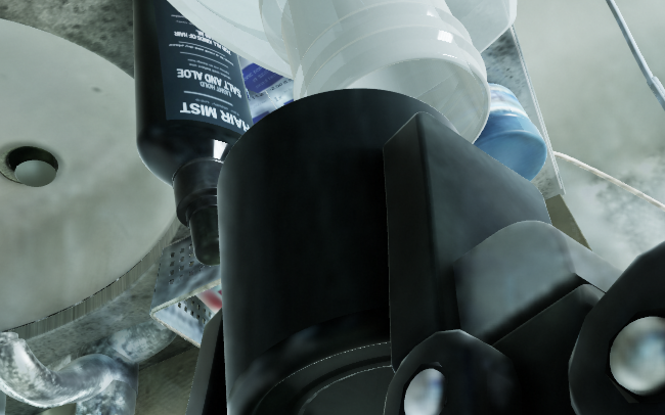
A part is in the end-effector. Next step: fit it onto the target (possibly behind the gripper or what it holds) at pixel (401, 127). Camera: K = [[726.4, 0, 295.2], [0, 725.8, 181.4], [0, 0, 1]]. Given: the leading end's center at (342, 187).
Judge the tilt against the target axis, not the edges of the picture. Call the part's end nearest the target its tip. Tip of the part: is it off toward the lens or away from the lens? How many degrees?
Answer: Away from the lens, 5°
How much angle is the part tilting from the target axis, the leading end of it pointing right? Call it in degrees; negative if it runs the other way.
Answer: 4
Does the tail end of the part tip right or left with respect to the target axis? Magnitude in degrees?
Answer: left, 4 degrees
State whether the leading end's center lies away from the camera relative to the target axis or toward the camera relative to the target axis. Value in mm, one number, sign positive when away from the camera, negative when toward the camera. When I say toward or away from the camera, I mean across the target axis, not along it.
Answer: -8.6
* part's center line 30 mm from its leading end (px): (373, 345)
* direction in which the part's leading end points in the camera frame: [-0.10, -0.71, 0.70]
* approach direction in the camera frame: [-0.18, -0.74, 0.64]
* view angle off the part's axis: 47 degrees
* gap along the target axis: 15.6 mm
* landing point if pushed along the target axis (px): (322, 121)
